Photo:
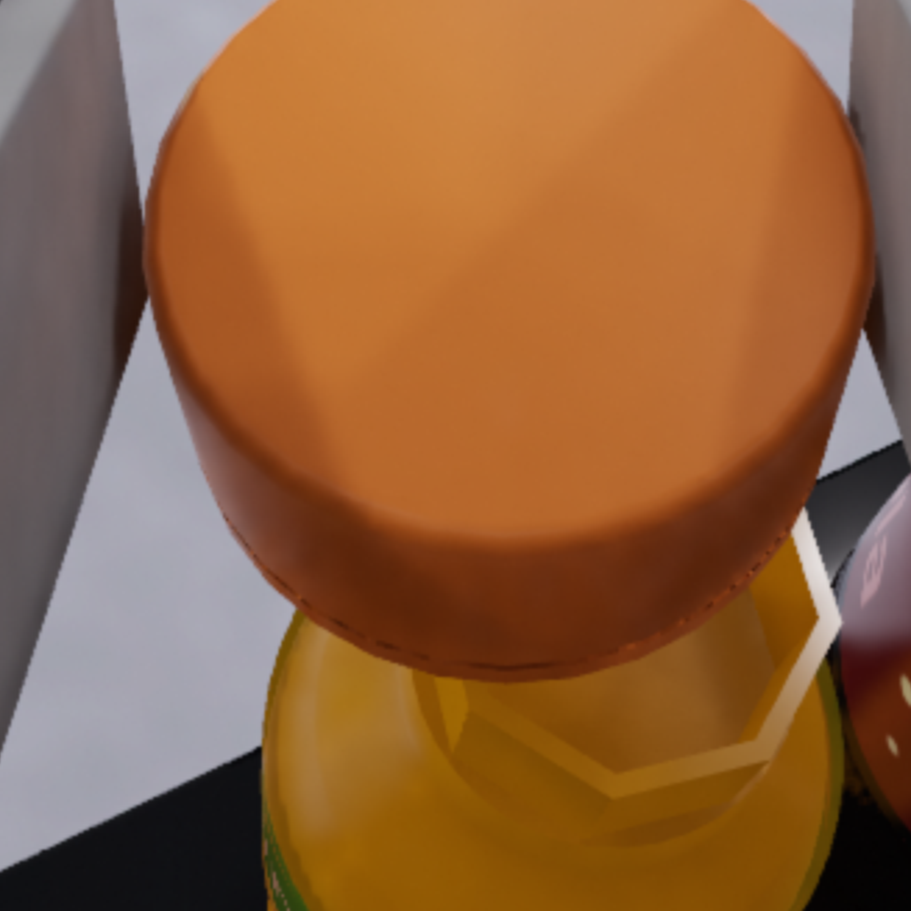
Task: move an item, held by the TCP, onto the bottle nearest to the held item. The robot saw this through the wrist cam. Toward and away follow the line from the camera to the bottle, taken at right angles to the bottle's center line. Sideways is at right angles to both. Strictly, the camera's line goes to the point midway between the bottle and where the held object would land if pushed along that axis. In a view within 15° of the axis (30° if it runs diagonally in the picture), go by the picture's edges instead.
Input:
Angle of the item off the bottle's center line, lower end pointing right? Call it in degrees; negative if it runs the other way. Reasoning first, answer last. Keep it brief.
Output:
Lower end at (514, 373)
10 mm back along its center line: (514, 281)
If it were straight, that would be at (538, 287)
The difference has a component of 24.8 px left
At about 21.36 px/mm, that's 24.8 / 21.36 = 1.2 mm
Its top leans asin(1.2 / 10) = 7° that way, so its lower end points right
Answer: 7

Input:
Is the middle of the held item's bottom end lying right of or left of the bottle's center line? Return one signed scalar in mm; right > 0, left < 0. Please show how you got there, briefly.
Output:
Lower end at (514, 373), bottle at (639, 587)
Gap along the axis ≈ 29.2 mm
Pushed straight on, it lands at (463, 557)
Its miss has a component of 173.3 px left
Scale that way ≈ 15.47 px/mm
Offset = 173.3 / 15.47 = 11.2 mm
Answer: -11.2

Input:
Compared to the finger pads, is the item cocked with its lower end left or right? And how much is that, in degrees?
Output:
left, 1°

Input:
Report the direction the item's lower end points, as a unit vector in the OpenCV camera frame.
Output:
[-0.04, 0.51, 0.86]
